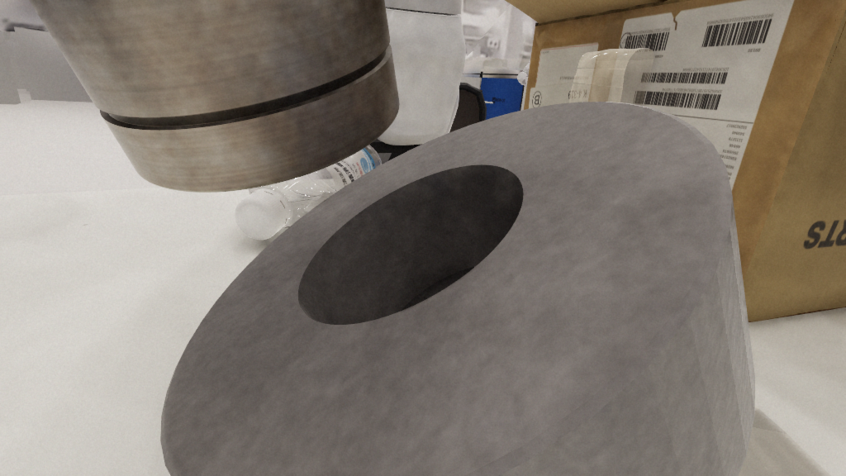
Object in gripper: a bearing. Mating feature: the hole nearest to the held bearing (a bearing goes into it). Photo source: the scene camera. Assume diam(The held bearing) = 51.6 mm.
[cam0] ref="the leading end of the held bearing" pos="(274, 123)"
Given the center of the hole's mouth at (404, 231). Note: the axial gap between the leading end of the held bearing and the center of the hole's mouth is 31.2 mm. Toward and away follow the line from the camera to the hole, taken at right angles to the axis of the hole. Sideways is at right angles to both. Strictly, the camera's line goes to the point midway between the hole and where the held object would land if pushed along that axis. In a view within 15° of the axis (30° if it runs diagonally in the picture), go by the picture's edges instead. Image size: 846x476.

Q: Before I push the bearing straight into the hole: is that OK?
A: No. Swing the bearing's tail end 15 deg to the left and 16 deg further from the camera, pivoting on its leading end. Move the bearing 11 mm to the right and 10 mm nearer to the camera. Then slide it straight in.

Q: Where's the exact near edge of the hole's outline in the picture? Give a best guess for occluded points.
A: (449, 285)

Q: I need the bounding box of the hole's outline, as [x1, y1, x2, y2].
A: [298, 165, 523, 324]

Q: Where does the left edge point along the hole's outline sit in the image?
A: (298, 298)

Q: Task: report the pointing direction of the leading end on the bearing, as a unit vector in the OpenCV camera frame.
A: [0.11, 0.77, 0.63]

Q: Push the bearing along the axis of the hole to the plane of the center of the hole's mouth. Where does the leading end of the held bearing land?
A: (353, 241)

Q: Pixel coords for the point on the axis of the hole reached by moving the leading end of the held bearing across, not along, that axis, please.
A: (325, 98)

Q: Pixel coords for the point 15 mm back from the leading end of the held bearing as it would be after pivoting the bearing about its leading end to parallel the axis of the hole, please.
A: (225, 51)
